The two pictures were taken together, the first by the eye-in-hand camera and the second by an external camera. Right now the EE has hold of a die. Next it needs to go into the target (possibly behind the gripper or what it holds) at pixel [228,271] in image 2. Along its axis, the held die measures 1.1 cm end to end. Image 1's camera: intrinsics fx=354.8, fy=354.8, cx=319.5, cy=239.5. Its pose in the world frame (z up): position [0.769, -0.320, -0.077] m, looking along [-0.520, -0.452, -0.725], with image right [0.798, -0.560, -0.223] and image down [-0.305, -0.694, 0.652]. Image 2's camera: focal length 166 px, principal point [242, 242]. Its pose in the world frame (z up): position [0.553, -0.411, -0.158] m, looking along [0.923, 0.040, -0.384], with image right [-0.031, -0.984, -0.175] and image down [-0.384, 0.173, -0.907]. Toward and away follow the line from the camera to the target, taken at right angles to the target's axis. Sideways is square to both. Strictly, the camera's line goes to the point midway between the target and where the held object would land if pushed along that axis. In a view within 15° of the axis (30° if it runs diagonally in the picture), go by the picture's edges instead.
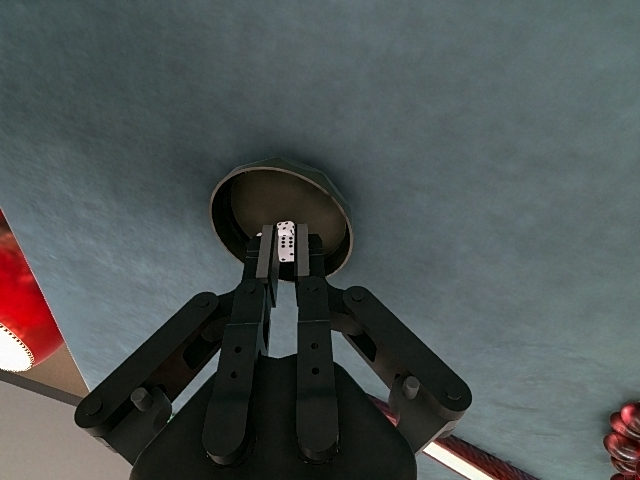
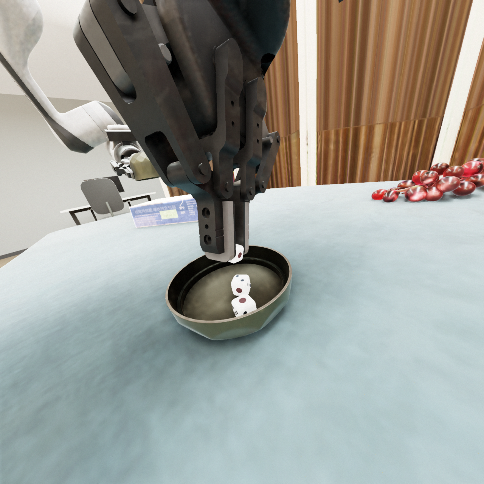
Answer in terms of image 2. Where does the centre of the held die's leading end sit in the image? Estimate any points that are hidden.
[232, 260]
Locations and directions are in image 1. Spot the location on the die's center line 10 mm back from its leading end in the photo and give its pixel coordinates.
[287, 255]
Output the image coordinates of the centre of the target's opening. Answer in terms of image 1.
[279, 232]
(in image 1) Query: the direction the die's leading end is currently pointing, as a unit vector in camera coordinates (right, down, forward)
[-0.04, -0.79, 0.61]
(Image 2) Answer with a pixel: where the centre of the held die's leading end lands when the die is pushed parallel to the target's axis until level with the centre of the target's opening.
[233, 266]
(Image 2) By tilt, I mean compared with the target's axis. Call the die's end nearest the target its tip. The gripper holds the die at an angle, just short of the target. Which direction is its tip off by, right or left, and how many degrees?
Left, 18 degrees
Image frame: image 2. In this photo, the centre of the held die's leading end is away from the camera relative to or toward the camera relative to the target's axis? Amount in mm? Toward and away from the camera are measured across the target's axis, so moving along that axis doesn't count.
Away, 4.8 mm
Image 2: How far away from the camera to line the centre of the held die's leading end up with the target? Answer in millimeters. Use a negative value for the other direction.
-4.8
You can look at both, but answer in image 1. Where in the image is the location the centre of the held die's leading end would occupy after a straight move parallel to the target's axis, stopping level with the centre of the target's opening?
[290, 234]
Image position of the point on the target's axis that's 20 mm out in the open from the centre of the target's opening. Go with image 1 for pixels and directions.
[267, 257]
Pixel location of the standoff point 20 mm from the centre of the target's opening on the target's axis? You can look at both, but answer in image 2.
[222, 244]
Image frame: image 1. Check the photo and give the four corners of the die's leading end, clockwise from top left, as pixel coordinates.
[277, 234], [297, 233], [298, 245], [278, 246]
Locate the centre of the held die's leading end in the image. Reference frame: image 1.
[287, 240]
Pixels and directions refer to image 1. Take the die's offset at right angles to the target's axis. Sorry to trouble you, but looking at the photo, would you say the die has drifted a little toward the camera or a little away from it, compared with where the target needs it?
toward
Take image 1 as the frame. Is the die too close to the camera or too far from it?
Too close
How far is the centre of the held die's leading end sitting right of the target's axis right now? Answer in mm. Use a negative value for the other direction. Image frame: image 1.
6.0
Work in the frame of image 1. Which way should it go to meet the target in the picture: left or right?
Left
